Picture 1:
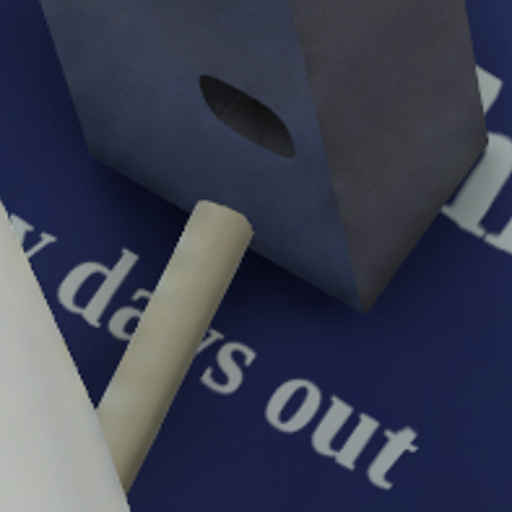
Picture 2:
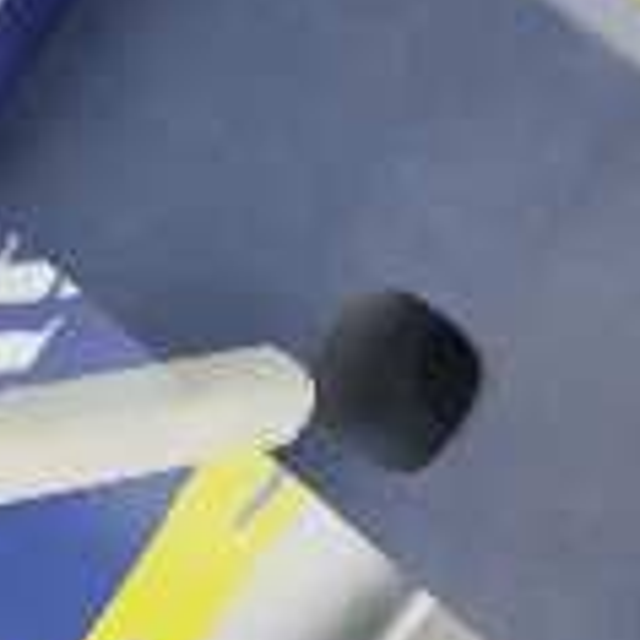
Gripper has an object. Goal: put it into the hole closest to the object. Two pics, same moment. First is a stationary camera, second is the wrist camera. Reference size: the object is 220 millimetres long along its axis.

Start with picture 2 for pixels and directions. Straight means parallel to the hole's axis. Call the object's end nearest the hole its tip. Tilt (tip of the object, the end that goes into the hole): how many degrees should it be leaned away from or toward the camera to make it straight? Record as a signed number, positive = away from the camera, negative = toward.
10°
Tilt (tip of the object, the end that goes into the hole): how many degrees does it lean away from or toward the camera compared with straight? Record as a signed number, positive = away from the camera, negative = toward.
-10°
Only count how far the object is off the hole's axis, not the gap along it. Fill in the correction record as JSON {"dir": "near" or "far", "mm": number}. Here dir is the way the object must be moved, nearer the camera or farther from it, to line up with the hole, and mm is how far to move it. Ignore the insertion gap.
{"dir": "near", "mm": 4.1}
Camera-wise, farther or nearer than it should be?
Farther
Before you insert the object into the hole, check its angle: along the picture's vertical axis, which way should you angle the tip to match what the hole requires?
Down
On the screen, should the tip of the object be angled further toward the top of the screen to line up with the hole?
No
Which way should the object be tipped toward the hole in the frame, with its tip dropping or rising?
dropping
